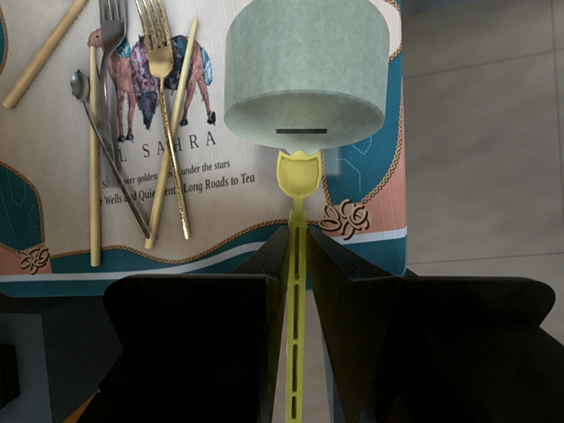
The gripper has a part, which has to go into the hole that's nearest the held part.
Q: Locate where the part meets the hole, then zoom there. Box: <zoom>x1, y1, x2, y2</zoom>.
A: <zoom>240, 80, 470, 310</zoom>
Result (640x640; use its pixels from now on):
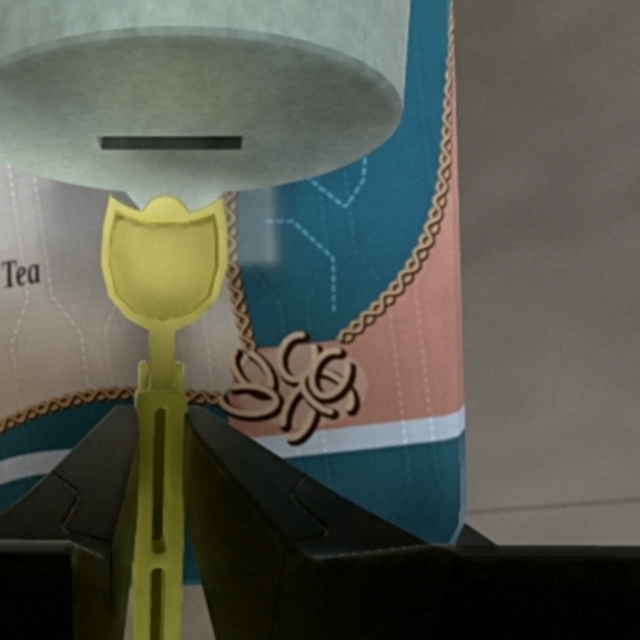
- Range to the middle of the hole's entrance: 10.6 cm
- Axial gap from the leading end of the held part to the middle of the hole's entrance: 9.0 mm
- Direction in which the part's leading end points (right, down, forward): [0.01, -0.99, -0.13]
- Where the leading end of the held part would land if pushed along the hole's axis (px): (166, 146)

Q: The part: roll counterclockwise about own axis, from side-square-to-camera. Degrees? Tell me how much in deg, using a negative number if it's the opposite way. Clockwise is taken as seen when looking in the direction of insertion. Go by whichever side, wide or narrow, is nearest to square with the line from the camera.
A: -6

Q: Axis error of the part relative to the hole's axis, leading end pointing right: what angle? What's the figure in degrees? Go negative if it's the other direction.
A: -1

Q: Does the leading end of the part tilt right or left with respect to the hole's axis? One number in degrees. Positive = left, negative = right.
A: 1

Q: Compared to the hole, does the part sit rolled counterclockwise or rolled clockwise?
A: Clockwise
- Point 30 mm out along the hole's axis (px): (162, 313)
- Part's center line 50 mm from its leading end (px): (158, 465)

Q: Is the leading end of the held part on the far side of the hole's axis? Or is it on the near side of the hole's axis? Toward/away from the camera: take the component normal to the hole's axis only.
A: Far side

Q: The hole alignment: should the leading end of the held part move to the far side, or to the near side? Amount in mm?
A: Near side, 1.5 mm
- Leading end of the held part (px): (164, 197)

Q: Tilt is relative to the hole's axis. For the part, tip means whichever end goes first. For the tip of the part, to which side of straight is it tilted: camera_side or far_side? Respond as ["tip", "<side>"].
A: ["tip", "camera_side"]
